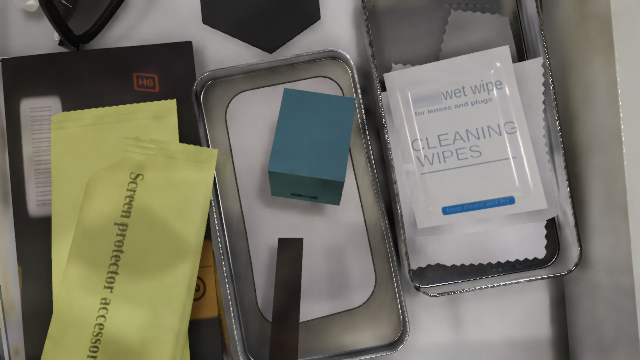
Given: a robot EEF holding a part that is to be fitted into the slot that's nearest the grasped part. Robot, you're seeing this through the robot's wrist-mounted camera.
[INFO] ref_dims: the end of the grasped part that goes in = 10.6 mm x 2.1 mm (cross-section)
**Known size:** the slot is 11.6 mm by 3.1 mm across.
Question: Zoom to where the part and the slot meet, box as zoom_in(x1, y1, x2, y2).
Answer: zoom_in(210, 150, 400, 340)
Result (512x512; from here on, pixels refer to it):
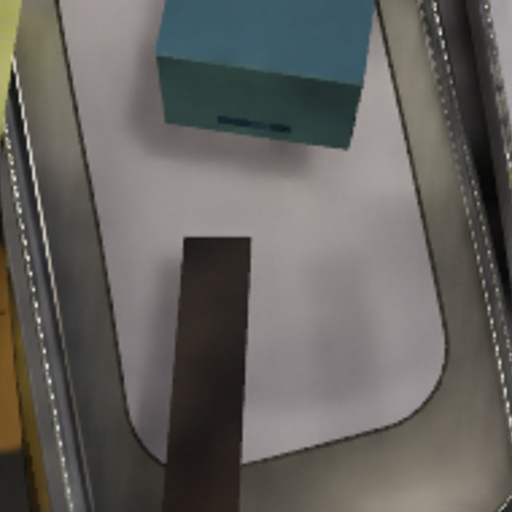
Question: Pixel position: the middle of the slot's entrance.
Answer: (254, 124)
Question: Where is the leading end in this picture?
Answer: (217, 236)
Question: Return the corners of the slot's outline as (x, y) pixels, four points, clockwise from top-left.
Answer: (217, 115), (292, 126), (291, 133), (217, 122)
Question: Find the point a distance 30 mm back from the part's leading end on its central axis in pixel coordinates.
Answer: (206, 436)
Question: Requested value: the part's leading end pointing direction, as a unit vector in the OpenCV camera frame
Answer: [0.03, -0.91, 0.40]
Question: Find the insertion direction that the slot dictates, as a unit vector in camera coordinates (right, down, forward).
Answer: [0.14, -0.91, 0.40]
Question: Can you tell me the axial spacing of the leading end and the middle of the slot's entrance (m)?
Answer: 0.017 m
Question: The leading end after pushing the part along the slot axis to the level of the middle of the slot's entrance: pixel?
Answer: (235, 135)
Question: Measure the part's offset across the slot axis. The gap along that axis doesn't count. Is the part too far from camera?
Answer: Yes
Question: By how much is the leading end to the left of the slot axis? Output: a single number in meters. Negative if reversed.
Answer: 0.003
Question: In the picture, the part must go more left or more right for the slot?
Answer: More right
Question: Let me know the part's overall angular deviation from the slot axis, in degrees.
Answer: 6 deg
